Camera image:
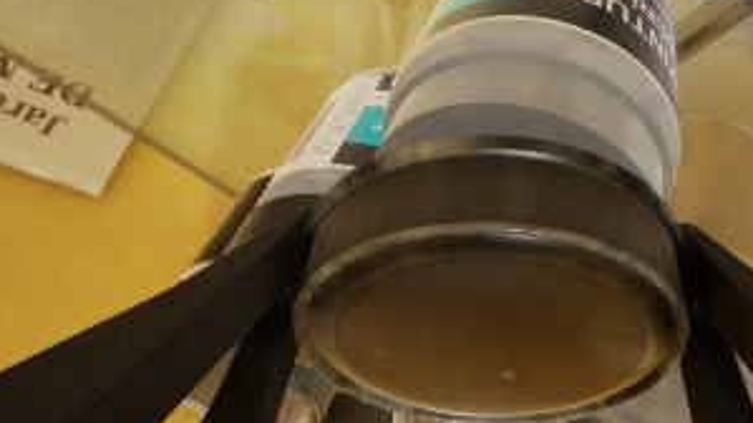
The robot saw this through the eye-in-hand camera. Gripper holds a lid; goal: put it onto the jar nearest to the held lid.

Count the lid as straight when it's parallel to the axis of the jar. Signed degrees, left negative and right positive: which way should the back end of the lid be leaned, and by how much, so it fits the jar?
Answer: -10°
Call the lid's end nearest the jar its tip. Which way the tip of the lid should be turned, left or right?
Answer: It should be turned to the right.
